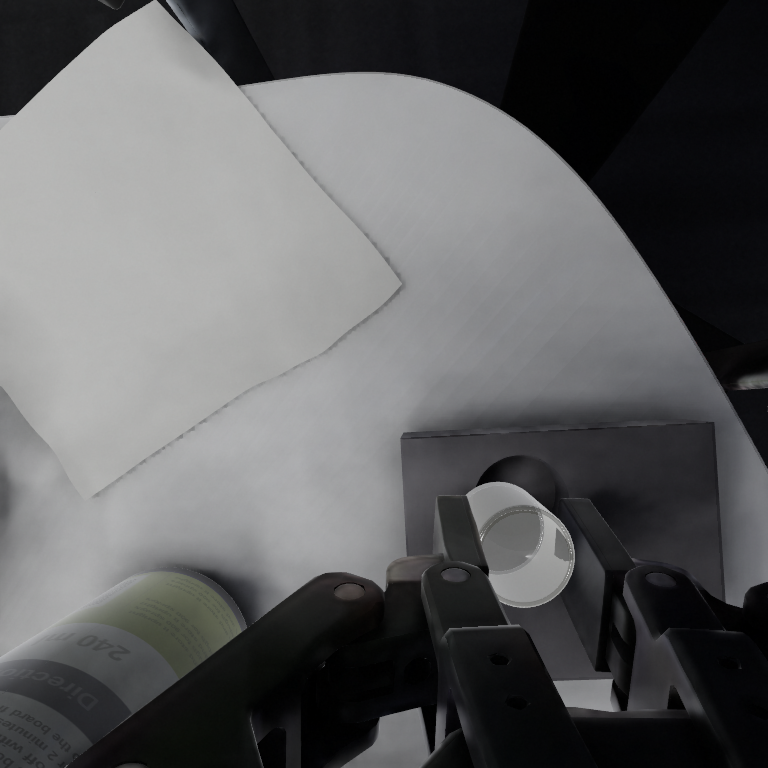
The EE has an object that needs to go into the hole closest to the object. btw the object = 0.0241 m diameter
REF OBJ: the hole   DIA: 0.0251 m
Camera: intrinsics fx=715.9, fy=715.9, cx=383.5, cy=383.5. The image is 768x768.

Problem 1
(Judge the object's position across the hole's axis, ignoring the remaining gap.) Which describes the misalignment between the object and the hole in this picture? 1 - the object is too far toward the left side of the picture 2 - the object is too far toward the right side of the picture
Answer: 1

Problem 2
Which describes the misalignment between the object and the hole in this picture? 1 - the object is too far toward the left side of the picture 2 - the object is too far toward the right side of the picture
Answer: 1

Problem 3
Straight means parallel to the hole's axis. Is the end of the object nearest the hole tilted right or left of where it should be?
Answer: left

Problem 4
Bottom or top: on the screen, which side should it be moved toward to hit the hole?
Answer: top

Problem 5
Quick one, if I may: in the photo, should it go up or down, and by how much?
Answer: Up, 6.2 mm

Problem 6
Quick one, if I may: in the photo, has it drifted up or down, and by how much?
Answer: Down, 6.2 mm
